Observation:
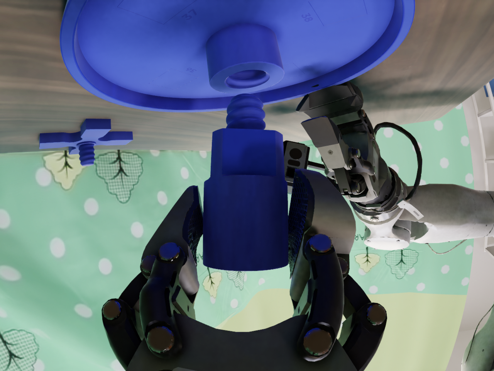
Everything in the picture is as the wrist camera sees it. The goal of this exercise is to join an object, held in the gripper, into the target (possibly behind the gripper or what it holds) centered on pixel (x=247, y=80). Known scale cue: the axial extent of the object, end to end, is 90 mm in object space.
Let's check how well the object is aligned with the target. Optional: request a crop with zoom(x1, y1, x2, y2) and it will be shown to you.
zoom(130, 40, 340, 250)
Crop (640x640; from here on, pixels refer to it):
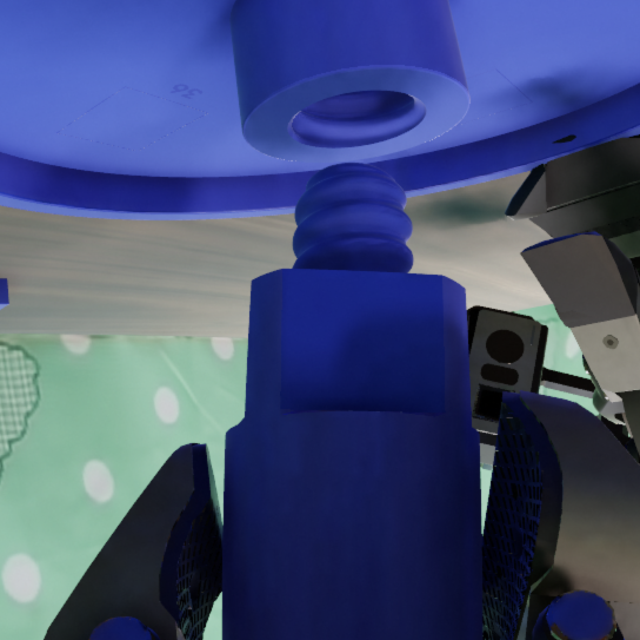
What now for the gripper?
Swing the object's rear end 7° right and 12° to the far side, pivoting on its leading end. Shift the object 3.0 mm right and 3.5 mm to the near side. Then guide it straight in.
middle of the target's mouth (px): [358, 121]
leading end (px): [352, 184]
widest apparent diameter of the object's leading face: 93 px
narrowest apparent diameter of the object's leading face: 46 px
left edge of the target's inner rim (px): [290, 132]
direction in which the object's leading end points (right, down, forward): [0.00, -0.98, 0.18]
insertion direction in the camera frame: [-0.14, -0.99, -0.02]
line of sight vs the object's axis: 59°
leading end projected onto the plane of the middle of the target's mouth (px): [344, 130]
